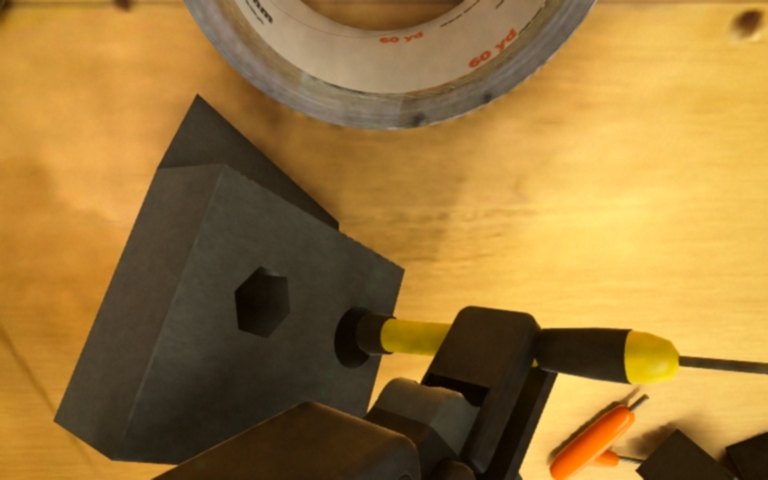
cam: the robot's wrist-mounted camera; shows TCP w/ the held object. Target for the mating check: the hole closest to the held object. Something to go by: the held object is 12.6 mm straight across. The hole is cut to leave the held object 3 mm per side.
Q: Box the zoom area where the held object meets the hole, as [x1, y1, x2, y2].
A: [330, 260, 470, 400]
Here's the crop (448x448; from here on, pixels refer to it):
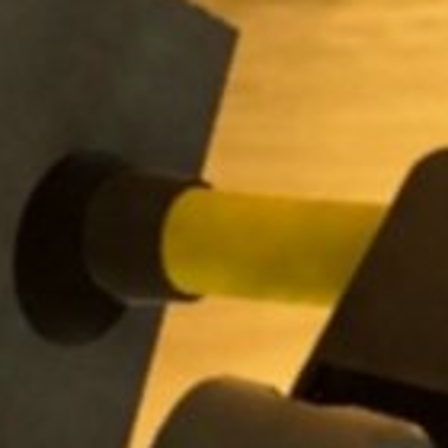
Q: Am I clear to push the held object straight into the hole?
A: No. Tilt the held object's back end 5° toward the bottom of the picture, pivoting on its leading end. Move the held object 4.2 mm to the near side. Then guide it straight in.
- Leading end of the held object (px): [121, 234]
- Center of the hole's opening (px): [84, 246]
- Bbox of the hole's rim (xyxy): [12, 146, 149, 348]
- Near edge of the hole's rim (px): [16, 233]
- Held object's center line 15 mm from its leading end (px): [248, 245]
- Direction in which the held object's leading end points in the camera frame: [-0.78, 0.04, 0.63]
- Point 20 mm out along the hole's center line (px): [256, 283]
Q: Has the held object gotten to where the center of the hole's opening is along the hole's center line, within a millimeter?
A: Yes
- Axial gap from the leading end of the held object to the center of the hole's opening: 0.6 mm
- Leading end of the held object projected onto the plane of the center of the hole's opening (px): [116, 233]
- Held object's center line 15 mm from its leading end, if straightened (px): [247, 259]
